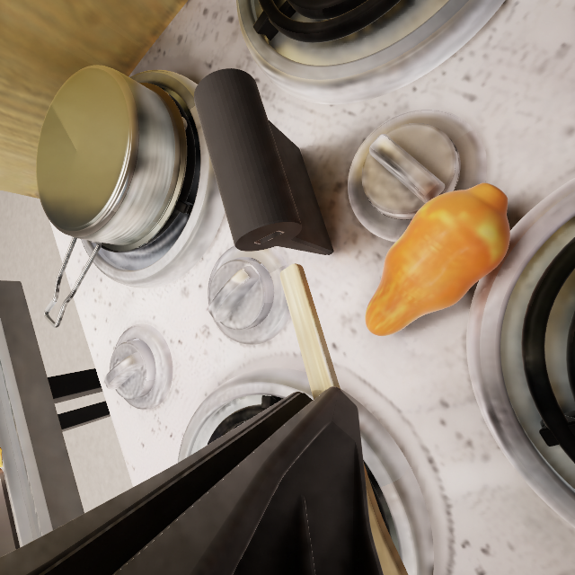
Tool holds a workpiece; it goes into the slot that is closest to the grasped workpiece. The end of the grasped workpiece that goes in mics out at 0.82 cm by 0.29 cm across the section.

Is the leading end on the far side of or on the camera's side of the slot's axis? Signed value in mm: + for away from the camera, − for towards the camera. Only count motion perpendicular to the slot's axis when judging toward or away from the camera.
0.0

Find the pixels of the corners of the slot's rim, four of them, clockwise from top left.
(254, 242), (277, 230), (283, 232), (261, 243)

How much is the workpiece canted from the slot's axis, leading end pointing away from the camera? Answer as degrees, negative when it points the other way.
12

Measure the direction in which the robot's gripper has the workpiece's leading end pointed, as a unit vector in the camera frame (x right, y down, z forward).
[-0.25, -0.89, 0.38]

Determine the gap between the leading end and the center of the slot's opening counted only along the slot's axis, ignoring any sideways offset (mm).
11.9 mm

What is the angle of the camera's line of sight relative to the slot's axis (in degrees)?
71°

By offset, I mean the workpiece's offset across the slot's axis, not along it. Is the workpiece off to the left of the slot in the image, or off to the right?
It's off to the right.

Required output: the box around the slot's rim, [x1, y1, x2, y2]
[254, 230, 283, 243]

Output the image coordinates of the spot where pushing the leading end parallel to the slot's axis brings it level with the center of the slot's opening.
(279, 234)

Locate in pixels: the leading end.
(289, 268)

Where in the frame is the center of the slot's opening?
(268, 237)

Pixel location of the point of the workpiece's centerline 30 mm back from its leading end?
(316, 358)

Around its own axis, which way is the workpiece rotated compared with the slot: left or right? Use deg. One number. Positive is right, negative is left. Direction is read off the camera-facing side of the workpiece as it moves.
-10

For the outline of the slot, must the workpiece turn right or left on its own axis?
right
